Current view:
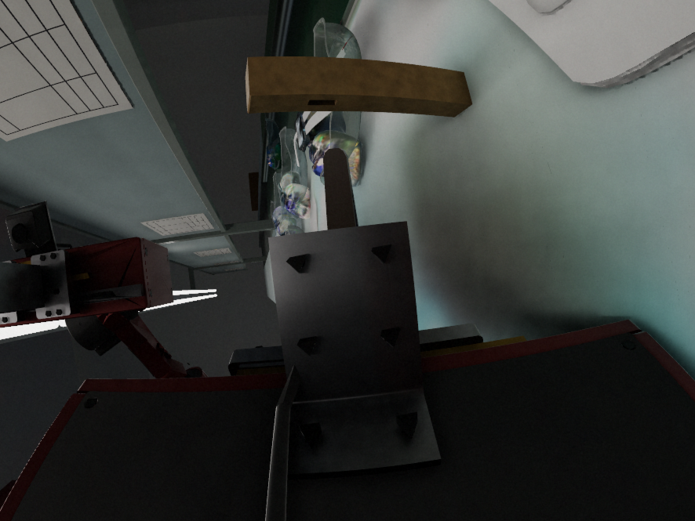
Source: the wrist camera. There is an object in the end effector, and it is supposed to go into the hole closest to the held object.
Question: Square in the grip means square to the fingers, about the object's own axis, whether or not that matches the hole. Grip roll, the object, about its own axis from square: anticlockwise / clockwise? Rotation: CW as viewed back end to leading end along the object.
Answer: anticlockwise
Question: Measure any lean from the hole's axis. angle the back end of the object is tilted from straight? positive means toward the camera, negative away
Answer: -16.5°
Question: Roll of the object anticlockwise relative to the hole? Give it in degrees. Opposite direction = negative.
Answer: 31.2
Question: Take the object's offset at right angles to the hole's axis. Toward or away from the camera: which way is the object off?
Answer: Away from the camera
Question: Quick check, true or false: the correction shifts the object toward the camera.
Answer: True
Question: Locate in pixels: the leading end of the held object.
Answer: [334, 148]
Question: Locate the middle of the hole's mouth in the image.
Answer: [322, 102]
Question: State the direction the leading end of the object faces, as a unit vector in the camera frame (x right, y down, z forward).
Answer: [-0.11, -0.95, -0.29]
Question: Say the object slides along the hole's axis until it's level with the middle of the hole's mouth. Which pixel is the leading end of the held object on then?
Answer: [329, 110]
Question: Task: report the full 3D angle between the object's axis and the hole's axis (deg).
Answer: 16.6°
